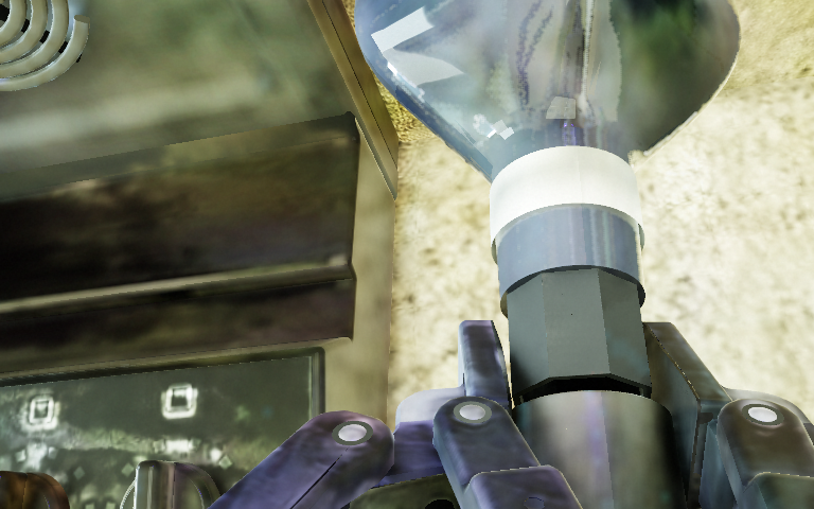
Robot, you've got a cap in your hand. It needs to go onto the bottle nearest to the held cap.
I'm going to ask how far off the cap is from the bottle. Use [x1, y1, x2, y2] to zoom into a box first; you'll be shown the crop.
[440, 219, 730, 509]
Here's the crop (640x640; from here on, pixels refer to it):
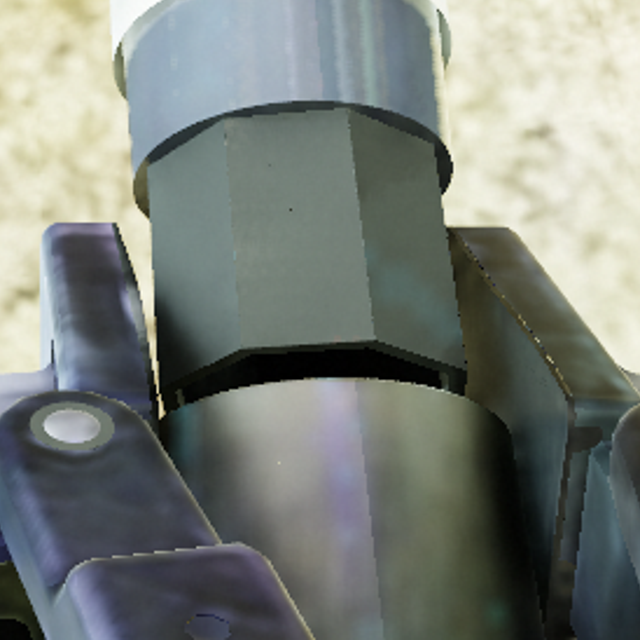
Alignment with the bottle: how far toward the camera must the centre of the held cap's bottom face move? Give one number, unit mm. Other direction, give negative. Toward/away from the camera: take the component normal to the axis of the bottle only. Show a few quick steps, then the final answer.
Leading end at (315, 455), bottle at (311, 404)
Gap along the axis ≈ 3.3 mm
Pushed straight on, it lands at (312, 418)
Its miss has a component of 13.9 px away from the camera
Scale that way ≈ 4.41 px/mm
Offset = 13.9 / 4.41 = 3.2 mm
Final answer: 3.2
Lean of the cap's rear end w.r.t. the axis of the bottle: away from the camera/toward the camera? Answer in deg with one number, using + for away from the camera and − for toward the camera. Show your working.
Leading end at (315, 455)
10 mm back along its center line: (327, 571)
If it were straight, that would be at (327, 572)
The difference has a component of 1.0 px toward the camera
At about 3.67 px/mm, that's 1.0 / 3.67 = 0.3 mm
Its rear end leans asin(0.3 / 10) = 2° that way, so its leading end points away from the camera
Final answer: -2
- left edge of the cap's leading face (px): (126, 466)
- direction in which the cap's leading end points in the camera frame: [0.03, -0.83, 0.56]
